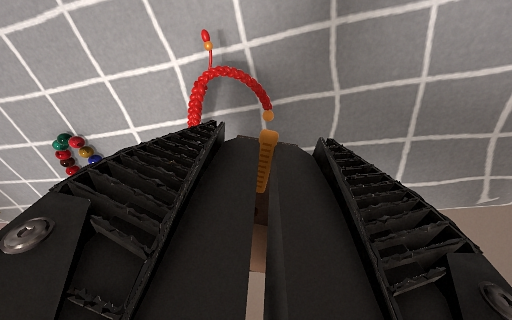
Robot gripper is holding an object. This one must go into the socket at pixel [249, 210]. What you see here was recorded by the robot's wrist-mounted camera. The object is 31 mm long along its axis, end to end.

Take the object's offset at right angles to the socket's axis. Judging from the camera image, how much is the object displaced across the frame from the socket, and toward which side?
2.1 mm toward the right
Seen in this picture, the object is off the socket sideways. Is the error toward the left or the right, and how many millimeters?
Toward the right, 2.1 mm
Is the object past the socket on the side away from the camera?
Yes
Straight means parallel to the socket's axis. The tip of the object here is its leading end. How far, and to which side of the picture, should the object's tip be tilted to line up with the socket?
4° to the right
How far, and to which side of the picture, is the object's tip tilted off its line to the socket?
4° to the left
